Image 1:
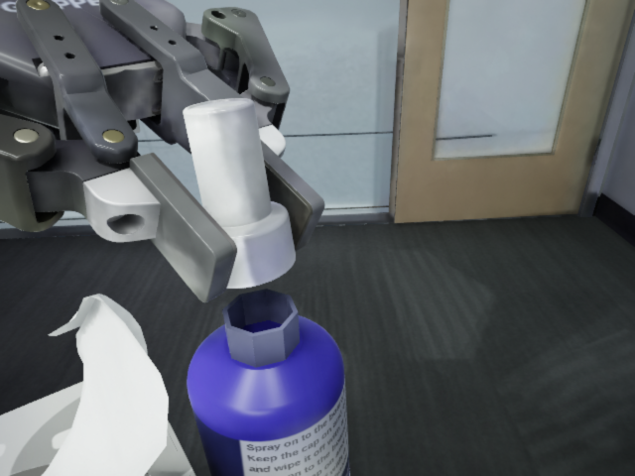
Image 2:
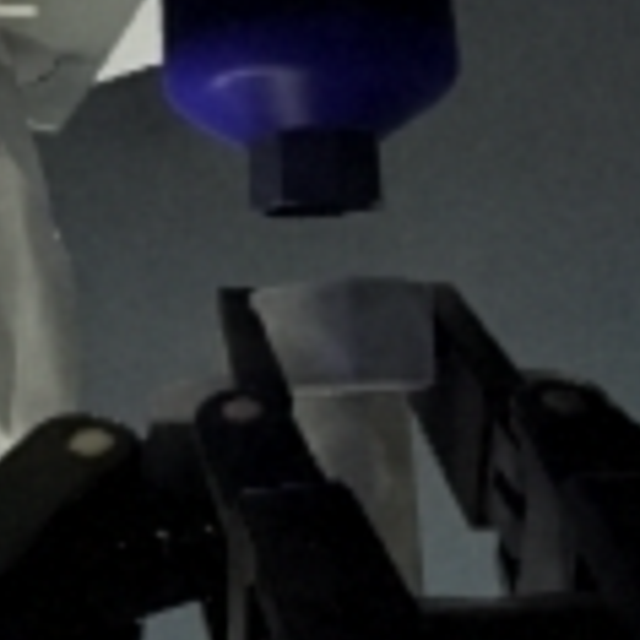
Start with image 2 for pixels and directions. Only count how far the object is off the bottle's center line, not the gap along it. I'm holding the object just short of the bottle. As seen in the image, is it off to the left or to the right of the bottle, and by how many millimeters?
To the right, 2.6 mm
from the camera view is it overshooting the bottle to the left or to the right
to the right
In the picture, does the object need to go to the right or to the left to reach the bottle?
It needs to go to the left.
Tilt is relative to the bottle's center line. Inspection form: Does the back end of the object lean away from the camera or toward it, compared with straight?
The back end leans 5° toward the camera.
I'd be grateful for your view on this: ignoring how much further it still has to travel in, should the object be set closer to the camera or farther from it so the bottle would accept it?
farther
